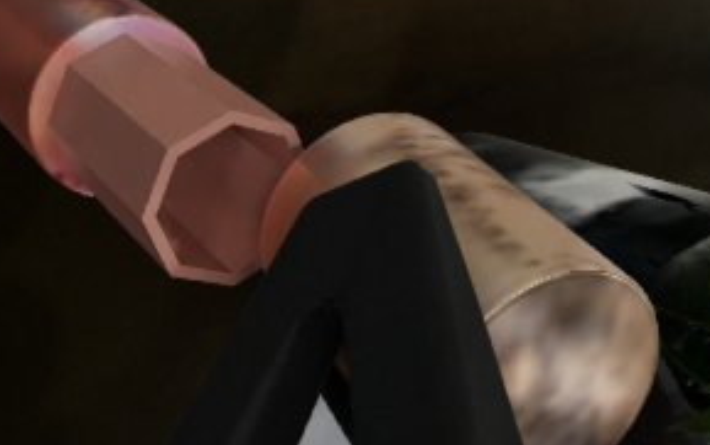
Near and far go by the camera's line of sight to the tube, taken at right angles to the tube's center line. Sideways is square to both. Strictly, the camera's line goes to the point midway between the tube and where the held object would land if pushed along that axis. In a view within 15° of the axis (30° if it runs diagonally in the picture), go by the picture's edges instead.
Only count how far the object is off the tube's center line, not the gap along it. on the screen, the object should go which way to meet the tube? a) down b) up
a
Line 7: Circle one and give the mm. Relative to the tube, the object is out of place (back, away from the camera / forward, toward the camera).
Back, away from the camera, 10.9 mm
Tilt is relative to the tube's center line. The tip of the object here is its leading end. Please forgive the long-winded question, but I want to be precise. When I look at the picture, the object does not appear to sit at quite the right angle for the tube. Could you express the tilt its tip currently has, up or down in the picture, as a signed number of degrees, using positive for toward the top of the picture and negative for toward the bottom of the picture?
+5.2°
